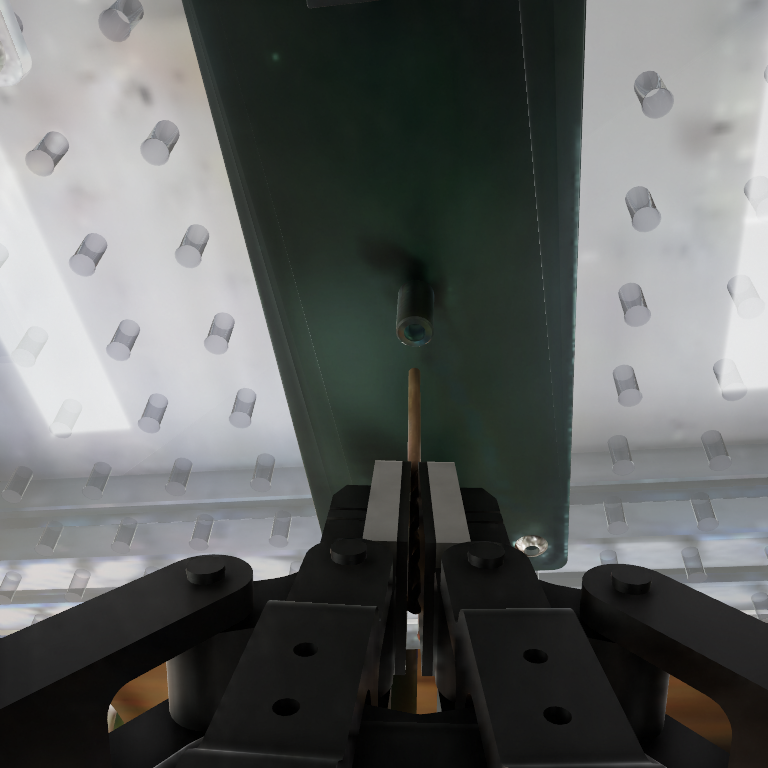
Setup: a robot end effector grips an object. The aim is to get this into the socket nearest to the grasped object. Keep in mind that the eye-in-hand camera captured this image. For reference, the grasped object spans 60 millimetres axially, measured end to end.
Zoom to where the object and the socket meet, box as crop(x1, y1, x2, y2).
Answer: crop(330, 280, 520, 470)
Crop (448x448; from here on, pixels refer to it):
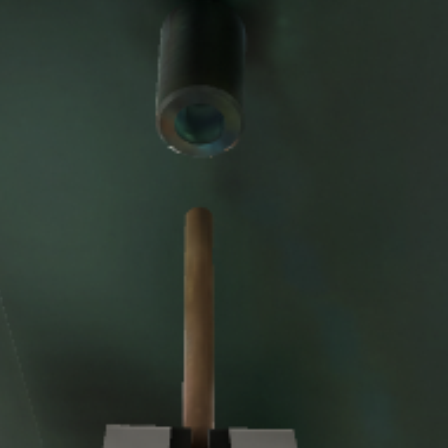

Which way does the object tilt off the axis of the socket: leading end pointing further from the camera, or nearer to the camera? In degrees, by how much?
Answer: Nearer, 0.1°

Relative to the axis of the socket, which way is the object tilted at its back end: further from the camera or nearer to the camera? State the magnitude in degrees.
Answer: Further, 0.1°

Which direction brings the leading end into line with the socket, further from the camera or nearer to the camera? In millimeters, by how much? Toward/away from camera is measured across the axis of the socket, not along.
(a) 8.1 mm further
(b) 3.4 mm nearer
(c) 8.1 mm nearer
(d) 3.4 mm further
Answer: c

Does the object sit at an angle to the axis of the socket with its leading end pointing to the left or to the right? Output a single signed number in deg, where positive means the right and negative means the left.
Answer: -1.1
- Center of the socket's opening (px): (200, 124)
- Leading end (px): (199, 216)
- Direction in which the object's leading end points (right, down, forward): [0.03, -0.65, 0.76]
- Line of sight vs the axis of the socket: 36.8°
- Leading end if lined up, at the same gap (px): (199, 144)
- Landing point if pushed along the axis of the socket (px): (199, 196)
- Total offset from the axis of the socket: 8.1 mm
